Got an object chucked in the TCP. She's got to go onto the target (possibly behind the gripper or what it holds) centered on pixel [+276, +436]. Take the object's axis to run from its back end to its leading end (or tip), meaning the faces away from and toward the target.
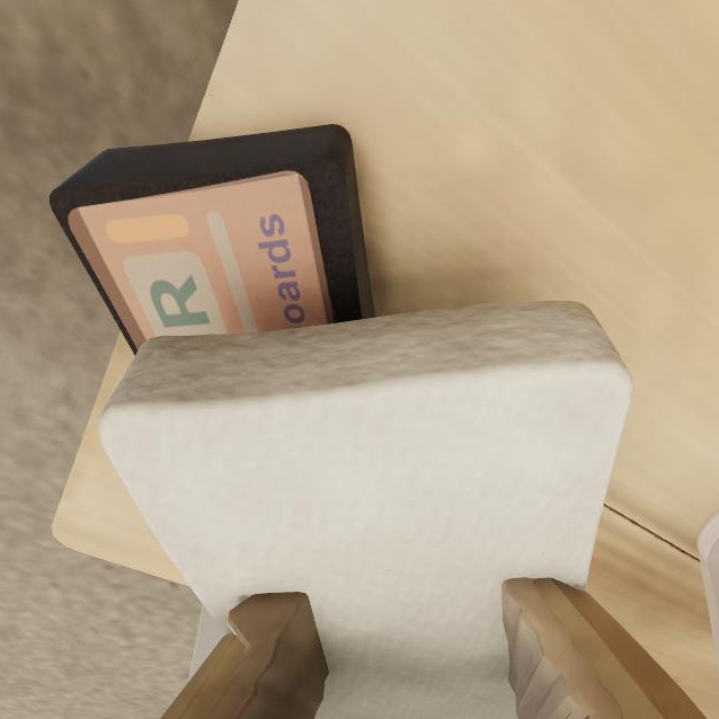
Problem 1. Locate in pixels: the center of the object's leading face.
(397, 554)
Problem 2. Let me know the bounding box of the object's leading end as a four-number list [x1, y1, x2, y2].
[144, 300, 585, 670]
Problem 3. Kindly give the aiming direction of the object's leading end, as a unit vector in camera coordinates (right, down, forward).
[-0.03, -0.68, 0.74]
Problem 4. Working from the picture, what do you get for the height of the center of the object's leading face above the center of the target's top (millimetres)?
38.2 mm
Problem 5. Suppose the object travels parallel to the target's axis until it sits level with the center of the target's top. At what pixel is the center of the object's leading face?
(396, 442)
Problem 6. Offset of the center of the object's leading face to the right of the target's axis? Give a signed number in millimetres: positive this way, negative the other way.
32.7
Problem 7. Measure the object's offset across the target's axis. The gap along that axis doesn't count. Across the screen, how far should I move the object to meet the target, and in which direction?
32.7 mm to the left
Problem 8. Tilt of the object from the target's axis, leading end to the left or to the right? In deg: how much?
0°
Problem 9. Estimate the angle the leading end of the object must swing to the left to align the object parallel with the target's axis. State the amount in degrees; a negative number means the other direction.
0
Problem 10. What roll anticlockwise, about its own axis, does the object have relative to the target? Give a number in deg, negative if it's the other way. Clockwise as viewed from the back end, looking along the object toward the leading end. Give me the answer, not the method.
2
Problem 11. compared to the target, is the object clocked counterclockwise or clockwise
counterclockwise
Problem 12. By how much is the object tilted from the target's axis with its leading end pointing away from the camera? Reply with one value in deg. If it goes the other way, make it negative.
3
